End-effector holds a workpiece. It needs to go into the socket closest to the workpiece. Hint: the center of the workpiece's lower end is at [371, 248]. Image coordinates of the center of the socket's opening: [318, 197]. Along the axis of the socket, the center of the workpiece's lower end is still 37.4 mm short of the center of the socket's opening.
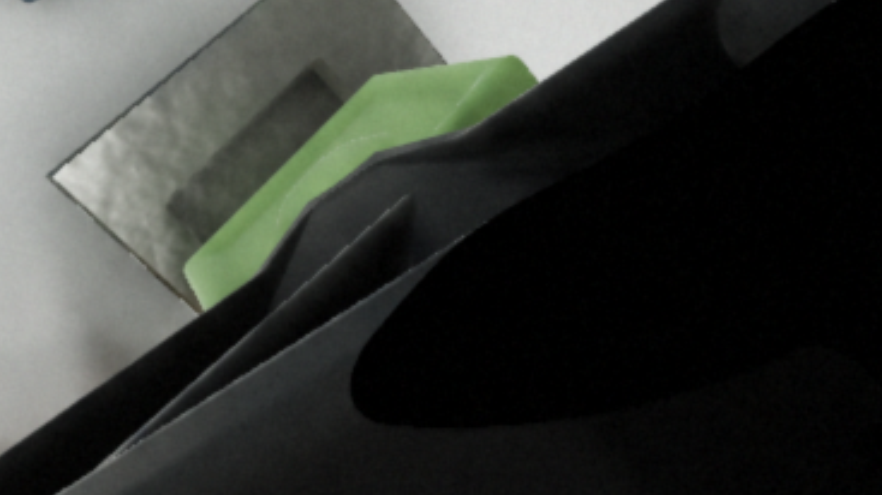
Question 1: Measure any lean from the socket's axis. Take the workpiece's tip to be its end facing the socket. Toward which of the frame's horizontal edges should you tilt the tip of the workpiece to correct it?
Toward the bottom edge
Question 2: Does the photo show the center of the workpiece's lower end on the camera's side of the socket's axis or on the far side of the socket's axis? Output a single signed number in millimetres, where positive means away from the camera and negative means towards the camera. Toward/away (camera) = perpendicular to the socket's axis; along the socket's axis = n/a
-1
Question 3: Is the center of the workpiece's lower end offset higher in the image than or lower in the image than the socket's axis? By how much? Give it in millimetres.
10 mm lower
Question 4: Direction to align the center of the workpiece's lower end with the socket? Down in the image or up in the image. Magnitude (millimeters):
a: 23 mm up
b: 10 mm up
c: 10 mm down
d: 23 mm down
b
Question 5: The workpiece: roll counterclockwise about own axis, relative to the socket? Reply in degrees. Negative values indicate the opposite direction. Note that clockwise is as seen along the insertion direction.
1
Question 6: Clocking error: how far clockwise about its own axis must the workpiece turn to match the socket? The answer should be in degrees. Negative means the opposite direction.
1
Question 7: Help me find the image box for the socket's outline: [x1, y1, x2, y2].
[160, 53, 441, 352]
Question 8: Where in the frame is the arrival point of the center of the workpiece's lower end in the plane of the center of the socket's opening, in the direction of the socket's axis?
[308, 235]
